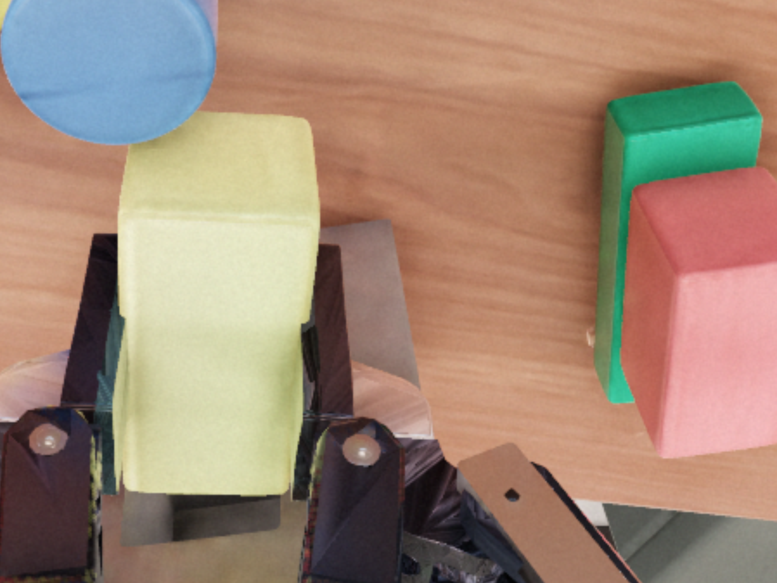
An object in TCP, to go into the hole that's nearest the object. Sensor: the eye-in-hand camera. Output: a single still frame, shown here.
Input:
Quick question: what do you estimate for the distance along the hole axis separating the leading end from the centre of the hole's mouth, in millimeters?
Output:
10
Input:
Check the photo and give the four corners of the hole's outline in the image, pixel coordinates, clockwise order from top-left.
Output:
(133, 412), (276, 393), (281, 529), (119, 548)
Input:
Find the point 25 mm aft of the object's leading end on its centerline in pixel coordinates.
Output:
(213, 332)
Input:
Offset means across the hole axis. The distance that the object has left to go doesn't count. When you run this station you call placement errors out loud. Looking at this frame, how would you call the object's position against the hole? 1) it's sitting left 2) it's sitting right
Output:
2
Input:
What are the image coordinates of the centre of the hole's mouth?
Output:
(202, 466)
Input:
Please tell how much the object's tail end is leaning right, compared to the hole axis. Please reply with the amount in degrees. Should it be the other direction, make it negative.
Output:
14
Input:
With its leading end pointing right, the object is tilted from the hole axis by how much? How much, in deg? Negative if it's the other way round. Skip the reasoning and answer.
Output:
-14
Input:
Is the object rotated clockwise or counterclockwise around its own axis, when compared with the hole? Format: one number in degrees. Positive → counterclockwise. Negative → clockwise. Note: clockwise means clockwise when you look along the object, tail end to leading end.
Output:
0
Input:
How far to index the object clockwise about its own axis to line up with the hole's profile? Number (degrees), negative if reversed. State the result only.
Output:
0
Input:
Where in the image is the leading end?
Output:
(208, 432)
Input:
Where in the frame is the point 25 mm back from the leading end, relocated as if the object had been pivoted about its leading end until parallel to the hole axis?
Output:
(178, 343)
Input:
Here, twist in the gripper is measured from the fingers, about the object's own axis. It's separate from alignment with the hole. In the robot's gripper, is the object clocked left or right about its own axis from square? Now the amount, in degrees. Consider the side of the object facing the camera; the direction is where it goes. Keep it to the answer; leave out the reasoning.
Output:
1 degree right
